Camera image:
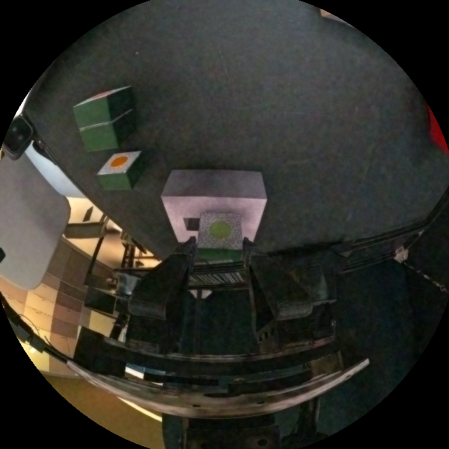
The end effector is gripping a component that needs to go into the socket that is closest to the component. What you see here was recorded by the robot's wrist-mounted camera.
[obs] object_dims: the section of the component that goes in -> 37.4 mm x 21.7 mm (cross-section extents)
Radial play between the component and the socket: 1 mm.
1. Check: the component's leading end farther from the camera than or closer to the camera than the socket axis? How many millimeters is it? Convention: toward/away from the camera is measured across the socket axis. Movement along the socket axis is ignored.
Closer, 14.6 mm

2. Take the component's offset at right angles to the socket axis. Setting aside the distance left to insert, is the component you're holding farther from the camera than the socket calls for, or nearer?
Nearer

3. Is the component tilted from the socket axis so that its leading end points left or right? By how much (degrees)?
Left, 1°

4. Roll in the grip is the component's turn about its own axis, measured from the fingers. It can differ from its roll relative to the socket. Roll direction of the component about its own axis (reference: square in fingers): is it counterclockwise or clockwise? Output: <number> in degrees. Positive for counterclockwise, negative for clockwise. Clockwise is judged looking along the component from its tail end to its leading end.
2

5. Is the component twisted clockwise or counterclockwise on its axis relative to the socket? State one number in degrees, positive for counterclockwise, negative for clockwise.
-1
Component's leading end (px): (220, 219)
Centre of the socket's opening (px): (203, 225)
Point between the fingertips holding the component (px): (220, 239)
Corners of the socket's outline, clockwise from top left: (182, 217), (221, 218), (221, 232), (186, 230)
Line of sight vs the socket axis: 55°
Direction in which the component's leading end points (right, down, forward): [0.01, -0.81, 0.58]
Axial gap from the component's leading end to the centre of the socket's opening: 1.4 mm
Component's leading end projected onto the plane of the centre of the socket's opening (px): (220, 218)
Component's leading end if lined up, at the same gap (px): (202, 226)
